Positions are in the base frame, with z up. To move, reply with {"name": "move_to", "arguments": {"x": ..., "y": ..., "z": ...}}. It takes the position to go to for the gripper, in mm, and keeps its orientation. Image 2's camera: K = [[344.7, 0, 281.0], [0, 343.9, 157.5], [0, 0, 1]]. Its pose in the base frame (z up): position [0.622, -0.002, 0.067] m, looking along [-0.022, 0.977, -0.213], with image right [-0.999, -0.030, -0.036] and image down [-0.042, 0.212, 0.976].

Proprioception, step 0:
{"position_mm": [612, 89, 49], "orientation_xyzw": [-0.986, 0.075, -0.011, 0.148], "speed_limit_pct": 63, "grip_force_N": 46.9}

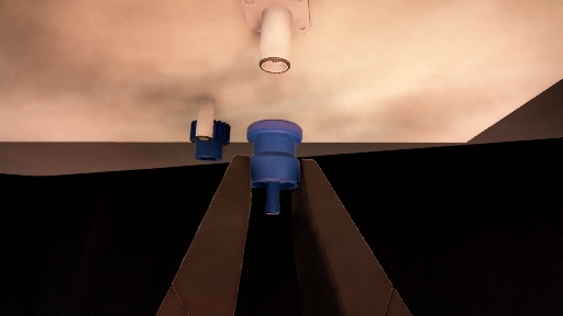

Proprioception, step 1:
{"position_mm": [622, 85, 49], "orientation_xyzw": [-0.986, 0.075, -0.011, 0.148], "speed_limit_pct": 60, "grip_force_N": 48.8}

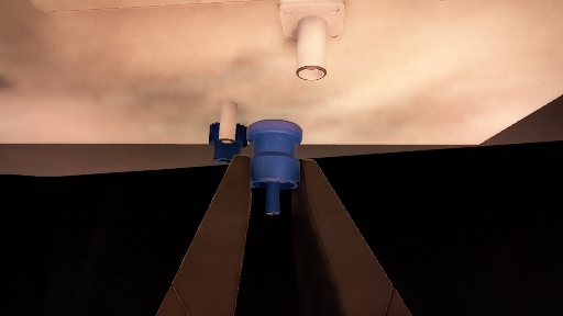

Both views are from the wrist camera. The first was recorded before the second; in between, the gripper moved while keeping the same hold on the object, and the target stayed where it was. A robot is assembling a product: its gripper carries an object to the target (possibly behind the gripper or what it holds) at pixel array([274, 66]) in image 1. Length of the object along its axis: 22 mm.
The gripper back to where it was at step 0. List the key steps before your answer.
Now at [622, 85, 49]
Move by [-10, 4, 0]
x: 622 - 10 = 612
y: 85 + 4 = 89
z: 49 + 0 = 49
So: {"name": "move_to", "arguments": {"x": 612, "y": 89, "z": 49}}
